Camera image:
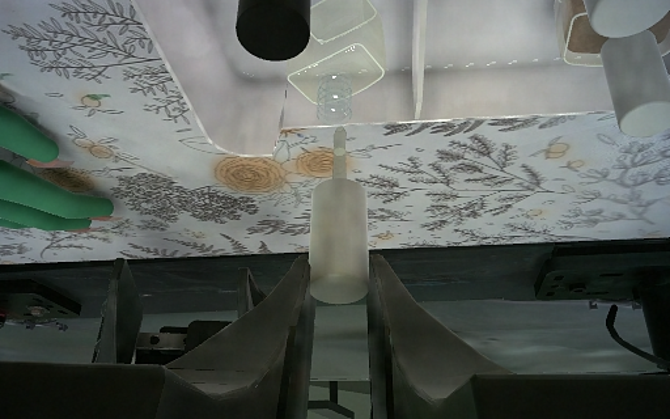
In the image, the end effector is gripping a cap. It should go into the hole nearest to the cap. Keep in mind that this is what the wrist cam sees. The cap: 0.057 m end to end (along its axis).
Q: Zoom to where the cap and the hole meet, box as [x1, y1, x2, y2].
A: [250, 70, 410, 230]
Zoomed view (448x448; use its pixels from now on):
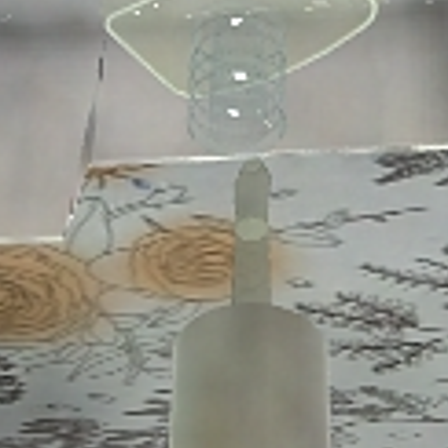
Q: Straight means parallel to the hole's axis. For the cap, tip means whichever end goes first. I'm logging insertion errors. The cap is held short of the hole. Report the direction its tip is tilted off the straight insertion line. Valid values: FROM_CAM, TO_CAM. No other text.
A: FROM_CAM
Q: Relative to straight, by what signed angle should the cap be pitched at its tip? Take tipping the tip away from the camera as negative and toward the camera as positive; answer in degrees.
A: +9°
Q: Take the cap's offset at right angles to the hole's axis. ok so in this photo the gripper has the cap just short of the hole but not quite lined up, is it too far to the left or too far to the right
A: too far to the right
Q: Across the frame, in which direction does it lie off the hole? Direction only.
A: right
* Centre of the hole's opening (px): [236, 131]
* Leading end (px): [252, 164]
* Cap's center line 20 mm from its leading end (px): [251, 298]
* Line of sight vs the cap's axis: 44°
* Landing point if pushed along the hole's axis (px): [253, 120]
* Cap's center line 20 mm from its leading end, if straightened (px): [248, 317]
